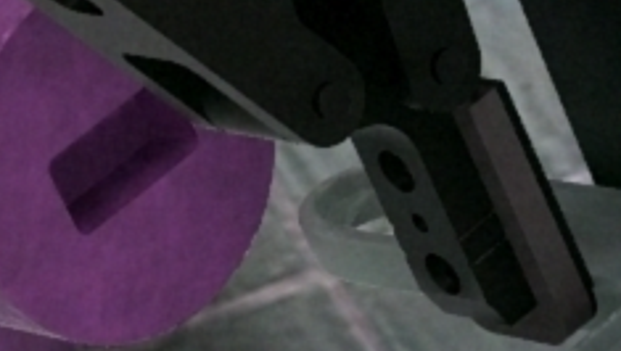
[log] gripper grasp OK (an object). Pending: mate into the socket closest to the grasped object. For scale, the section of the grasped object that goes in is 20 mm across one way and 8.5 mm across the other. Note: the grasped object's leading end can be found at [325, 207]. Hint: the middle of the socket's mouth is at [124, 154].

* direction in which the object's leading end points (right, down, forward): [-0.58, -0.12, 0.81]
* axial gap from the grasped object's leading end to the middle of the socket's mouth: 34.6 mm
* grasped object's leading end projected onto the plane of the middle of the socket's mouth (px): [177, 181]
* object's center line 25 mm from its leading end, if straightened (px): [437, 227]
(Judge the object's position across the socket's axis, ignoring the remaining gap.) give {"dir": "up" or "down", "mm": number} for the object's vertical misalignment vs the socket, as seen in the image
{"dir": "down", "mm": 2.5}
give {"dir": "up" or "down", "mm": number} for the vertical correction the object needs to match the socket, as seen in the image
{"dir": "up", "mm": 2.5}
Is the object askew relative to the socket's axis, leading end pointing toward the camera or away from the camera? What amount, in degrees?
0°
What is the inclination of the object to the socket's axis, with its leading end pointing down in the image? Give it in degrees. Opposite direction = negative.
0
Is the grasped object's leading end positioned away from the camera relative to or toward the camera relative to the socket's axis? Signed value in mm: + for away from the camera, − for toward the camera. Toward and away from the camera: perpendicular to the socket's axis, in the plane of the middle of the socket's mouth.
10.2
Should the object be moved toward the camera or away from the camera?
toward the camera
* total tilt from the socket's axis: 0°
